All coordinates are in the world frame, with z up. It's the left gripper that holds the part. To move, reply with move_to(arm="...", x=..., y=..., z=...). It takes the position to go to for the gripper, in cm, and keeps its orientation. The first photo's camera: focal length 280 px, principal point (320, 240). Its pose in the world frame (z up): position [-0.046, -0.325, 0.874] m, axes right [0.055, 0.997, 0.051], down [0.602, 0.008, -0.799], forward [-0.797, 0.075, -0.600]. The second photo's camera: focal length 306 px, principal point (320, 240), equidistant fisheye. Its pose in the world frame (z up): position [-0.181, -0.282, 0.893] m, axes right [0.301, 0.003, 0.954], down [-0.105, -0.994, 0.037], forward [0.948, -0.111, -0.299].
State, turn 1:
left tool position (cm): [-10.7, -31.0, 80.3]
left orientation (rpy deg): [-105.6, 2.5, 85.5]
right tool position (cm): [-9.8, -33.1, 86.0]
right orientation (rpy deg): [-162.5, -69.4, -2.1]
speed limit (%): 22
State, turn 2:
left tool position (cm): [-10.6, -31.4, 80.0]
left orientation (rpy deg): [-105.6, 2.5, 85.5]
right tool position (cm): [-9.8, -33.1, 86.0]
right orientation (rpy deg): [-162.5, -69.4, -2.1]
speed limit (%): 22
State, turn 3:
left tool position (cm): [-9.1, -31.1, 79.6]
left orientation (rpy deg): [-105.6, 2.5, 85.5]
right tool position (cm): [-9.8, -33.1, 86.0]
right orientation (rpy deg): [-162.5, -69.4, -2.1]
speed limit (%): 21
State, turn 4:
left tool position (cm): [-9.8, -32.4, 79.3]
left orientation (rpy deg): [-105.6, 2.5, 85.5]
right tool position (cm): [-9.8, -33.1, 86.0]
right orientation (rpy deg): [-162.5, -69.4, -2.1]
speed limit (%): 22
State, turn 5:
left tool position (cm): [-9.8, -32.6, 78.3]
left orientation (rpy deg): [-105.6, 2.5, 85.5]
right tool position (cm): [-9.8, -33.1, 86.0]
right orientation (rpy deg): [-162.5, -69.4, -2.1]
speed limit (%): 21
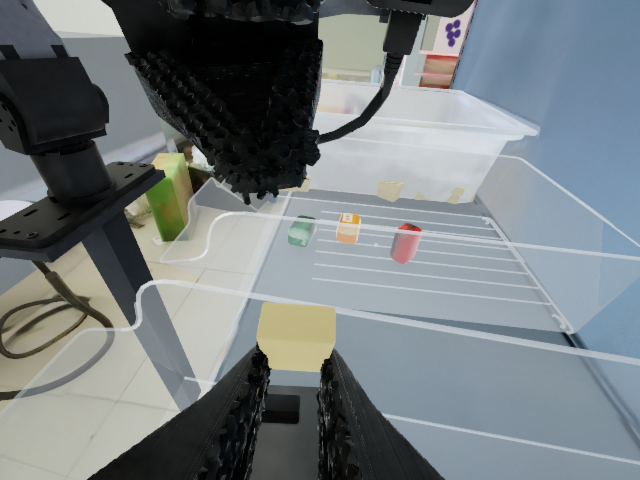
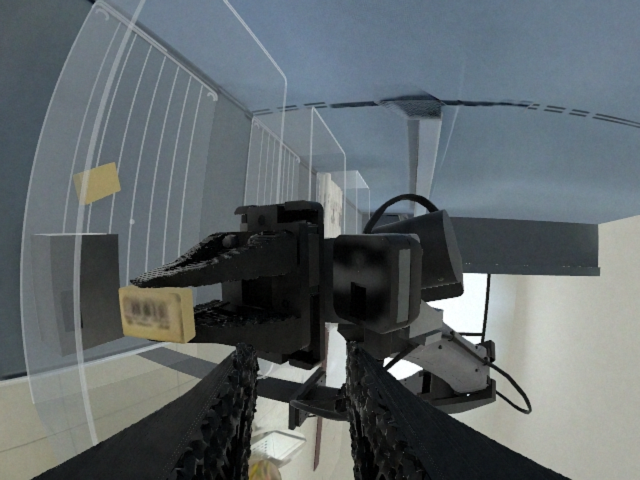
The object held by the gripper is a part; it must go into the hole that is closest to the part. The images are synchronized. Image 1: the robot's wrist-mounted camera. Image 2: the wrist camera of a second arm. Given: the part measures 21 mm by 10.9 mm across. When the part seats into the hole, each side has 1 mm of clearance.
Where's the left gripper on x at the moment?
-9.8 cm
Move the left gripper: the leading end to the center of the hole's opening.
move_to(arm="left", x=-10.2, y=-33.6, z=73.0)
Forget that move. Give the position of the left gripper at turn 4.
[-9.8, -32.4, 79.3]
